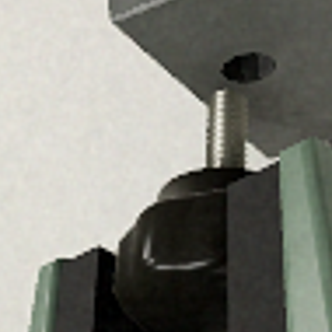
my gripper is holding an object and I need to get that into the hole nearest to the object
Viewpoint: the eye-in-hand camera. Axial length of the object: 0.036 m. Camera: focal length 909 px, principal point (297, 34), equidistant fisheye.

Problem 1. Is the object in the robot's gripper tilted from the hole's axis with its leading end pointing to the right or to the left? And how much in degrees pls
6 degrees right
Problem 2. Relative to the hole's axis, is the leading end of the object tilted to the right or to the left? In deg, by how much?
6 degrees right
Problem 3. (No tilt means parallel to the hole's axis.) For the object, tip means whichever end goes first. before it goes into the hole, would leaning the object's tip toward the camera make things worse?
no
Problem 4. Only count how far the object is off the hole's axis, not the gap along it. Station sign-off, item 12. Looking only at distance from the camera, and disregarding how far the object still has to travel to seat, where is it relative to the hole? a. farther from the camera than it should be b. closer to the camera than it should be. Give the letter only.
a
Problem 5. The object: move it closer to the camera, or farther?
Closer
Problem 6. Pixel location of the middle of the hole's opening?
(248, 68)
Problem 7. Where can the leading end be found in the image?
(227, 102)
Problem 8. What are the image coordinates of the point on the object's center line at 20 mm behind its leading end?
(224, 222)
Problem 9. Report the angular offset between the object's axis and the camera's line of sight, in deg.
51
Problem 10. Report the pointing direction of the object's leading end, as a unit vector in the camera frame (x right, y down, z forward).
[-0.03, -0.73, 0.68]
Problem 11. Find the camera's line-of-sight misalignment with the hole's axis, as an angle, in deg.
57
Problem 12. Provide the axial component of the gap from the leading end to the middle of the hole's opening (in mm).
1.6
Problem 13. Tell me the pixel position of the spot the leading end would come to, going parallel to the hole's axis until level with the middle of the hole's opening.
(226, 92)
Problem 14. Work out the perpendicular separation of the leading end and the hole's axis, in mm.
6.8
